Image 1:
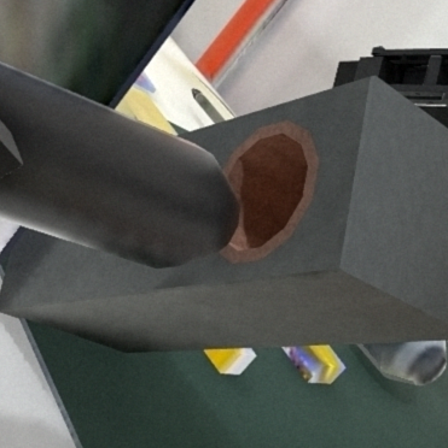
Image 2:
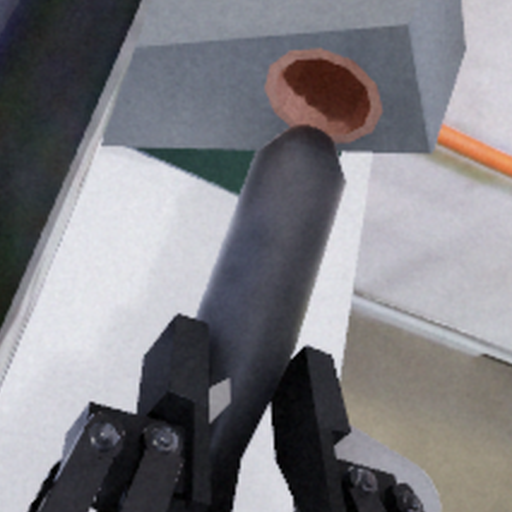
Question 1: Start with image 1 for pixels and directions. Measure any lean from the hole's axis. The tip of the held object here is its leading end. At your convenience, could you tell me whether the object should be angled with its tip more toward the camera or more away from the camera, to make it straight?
Toward
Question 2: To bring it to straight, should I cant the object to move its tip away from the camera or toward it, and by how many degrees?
Tip toward the camera, 5°
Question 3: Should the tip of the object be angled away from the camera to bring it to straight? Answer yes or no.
no
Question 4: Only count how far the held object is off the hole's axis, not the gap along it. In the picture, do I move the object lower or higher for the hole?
Move it higher in the picture.
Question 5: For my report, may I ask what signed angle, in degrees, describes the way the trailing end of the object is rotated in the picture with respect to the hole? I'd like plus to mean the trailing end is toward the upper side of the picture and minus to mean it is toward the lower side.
-5°
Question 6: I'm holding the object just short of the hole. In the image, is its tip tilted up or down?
Up
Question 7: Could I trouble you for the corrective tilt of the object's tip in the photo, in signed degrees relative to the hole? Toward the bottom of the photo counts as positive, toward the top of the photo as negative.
+5°
